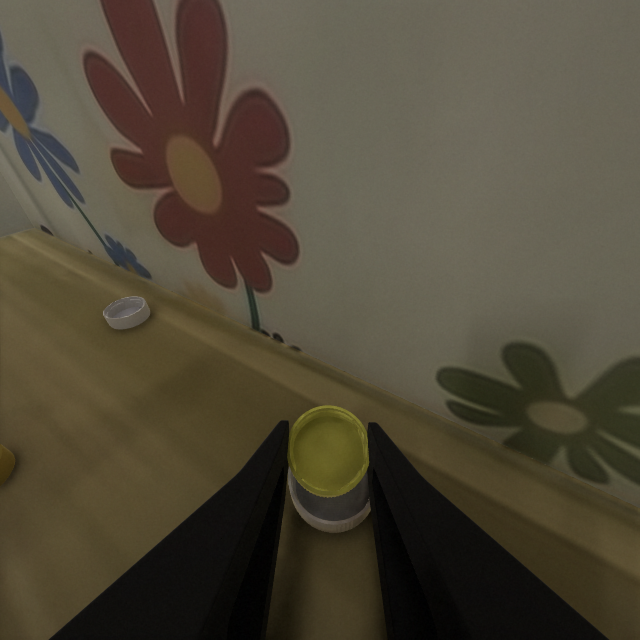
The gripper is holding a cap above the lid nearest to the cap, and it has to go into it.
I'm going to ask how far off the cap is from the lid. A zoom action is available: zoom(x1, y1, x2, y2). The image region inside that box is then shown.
zoom(210, 370, 440, 600)
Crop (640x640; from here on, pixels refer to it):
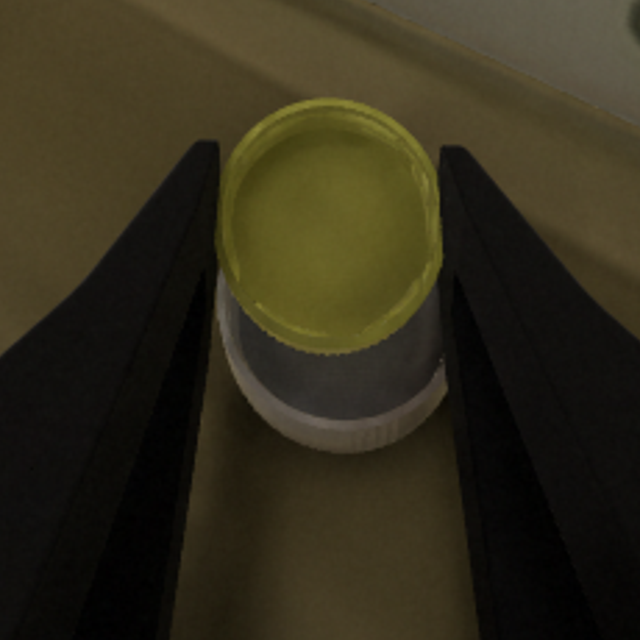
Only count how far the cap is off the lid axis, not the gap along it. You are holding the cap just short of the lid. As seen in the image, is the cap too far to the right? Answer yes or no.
No
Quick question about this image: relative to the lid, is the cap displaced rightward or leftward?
It's displaced leftward.
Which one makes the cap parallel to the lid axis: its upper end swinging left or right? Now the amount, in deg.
2 degrees left
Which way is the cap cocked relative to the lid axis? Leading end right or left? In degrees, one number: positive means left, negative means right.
2
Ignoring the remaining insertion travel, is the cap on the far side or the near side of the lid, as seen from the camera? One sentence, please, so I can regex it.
It is on the near side.
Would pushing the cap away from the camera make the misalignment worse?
No
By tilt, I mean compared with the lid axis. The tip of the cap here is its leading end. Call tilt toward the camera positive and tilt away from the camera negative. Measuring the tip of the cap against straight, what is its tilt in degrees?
-16°
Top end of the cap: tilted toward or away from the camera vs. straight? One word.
toward
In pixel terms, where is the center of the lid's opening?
[341, 283]
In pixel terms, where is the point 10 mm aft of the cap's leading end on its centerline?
[329, 214]
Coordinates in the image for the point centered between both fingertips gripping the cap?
[328, 178]
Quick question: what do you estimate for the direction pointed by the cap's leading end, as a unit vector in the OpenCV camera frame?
[0.00, 0.58, 0.82]
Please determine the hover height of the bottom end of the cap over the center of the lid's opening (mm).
24
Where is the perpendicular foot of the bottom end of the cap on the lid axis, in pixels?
[341, 207]
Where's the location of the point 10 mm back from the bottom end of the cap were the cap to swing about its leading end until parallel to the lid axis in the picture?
[327, 192]
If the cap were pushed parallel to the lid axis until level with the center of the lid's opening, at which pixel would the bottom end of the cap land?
[330, 306]
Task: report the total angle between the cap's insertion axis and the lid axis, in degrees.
16
